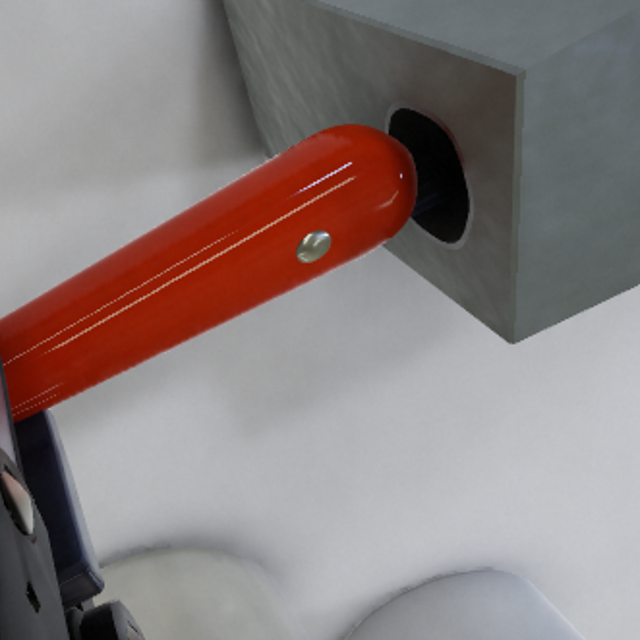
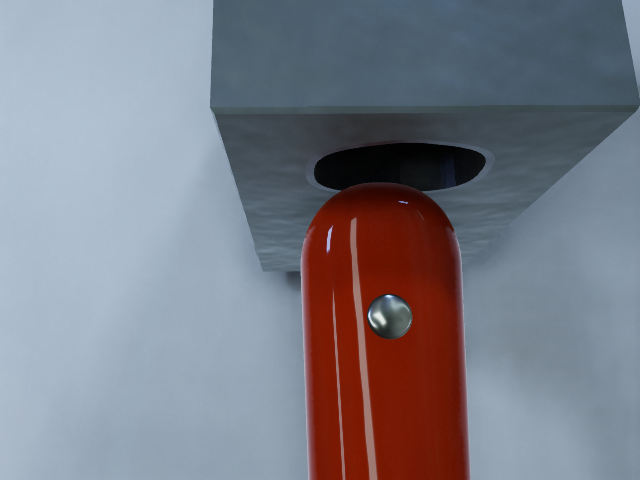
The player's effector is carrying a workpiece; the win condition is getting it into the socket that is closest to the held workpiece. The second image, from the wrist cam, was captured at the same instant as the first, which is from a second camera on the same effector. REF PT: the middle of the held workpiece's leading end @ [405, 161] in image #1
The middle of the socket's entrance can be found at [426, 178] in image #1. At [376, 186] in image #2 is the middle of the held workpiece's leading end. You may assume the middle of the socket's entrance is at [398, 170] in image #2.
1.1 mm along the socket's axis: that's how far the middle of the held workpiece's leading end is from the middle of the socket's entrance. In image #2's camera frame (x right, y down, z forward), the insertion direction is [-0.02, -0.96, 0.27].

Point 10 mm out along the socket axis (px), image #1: [353, 217]
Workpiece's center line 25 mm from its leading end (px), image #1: [229, 253]
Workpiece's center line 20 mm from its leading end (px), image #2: [383, 356]
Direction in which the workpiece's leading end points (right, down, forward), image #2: [-0.01, -0.97, 0.25]
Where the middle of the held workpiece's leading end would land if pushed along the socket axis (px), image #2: [376, 178]
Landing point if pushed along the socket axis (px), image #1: [413, 157]
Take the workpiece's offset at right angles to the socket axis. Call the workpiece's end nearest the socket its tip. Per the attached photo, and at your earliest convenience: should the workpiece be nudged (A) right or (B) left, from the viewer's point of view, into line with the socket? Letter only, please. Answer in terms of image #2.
A
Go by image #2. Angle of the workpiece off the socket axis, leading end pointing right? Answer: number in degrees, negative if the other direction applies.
1
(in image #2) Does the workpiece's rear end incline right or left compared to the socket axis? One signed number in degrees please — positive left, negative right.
1
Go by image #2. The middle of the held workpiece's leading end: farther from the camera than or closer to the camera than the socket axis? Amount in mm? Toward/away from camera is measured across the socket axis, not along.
1.9 mm farther
